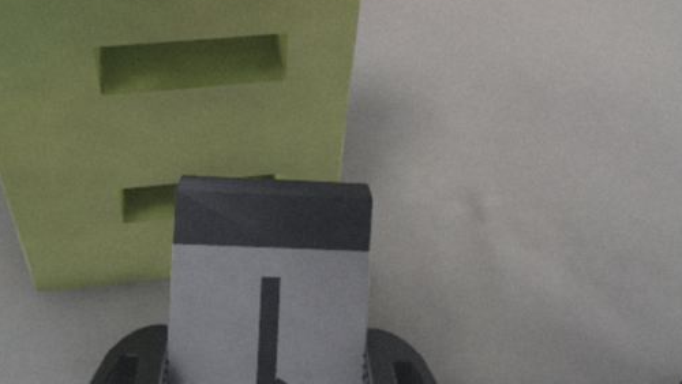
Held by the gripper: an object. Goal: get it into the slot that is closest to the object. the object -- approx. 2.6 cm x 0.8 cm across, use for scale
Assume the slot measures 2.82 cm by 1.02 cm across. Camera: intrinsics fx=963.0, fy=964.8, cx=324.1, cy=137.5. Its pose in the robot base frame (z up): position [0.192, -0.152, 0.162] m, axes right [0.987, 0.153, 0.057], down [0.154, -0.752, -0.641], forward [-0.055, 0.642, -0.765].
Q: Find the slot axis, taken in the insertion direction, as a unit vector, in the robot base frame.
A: [-0.31, 0.95, 0.00]
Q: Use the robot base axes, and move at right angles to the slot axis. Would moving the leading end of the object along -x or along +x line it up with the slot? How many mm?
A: -x, 8.7 mm
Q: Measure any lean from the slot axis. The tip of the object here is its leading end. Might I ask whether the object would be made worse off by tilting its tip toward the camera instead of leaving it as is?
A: Yes
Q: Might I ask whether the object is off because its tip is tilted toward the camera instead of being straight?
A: Yes
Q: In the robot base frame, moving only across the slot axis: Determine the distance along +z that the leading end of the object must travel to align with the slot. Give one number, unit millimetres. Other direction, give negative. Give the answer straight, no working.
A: -0.2
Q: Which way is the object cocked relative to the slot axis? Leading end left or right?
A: Right
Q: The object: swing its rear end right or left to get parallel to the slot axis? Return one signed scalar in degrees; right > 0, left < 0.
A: 11
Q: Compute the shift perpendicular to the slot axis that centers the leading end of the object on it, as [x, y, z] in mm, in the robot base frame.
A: [-8.7, -2.9, -0.2]
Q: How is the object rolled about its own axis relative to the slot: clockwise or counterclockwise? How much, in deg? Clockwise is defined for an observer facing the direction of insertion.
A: Counterclockwise, 1°
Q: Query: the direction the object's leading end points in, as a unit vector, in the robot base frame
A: [-0.11, 0.78, 0.61]
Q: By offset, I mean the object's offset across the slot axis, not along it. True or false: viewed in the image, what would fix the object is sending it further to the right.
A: False
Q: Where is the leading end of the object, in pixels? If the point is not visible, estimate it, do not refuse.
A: (274, 179)
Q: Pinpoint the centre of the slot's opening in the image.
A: (193, 64)
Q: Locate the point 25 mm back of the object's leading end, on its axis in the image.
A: (266, 365)
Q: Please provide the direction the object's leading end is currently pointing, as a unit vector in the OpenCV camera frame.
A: [0.04, -1.00, 0.04]
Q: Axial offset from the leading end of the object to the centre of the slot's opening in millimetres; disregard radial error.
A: 22.9 mm
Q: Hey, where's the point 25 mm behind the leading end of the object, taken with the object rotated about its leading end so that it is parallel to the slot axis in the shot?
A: (302, 344)
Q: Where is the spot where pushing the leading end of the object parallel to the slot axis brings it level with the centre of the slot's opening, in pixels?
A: (254, 58)
